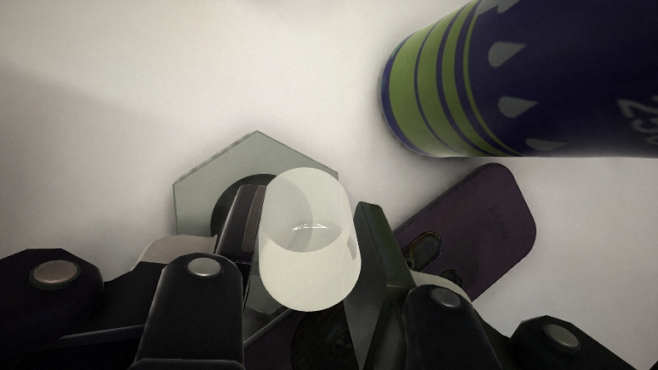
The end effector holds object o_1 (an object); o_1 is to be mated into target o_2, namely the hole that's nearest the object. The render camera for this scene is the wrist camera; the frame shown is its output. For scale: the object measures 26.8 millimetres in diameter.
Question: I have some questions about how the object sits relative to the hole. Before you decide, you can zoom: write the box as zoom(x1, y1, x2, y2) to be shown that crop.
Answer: zoom(140, 40, 460, 360)
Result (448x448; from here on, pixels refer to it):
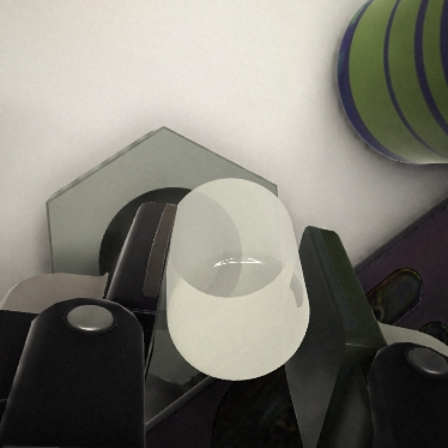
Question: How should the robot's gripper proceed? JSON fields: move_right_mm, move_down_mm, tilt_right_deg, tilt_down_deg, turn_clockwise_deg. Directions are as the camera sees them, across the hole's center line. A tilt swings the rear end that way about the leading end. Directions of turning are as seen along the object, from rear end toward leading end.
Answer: {"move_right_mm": -11.1, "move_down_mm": 4.5, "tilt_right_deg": 12, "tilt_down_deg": -12, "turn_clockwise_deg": 0}
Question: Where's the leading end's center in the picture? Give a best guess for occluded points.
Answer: [230, 239]
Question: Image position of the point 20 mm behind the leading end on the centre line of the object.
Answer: [235, 278]
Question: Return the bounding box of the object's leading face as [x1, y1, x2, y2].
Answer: [166, 178, 293, 297]
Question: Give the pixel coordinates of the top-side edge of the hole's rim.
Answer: [172, 187]
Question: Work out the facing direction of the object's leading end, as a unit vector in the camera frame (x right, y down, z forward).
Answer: [-0.10, -0.28, 0.95]
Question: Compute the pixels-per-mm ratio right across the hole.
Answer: 4.7
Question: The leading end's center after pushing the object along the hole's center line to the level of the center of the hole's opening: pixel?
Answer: [223, 236]
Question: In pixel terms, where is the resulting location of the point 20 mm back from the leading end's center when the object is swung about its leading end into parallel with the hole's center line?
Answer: [258, 254]
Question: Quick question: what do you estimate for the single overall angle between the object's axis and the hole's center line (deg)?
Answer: 17°
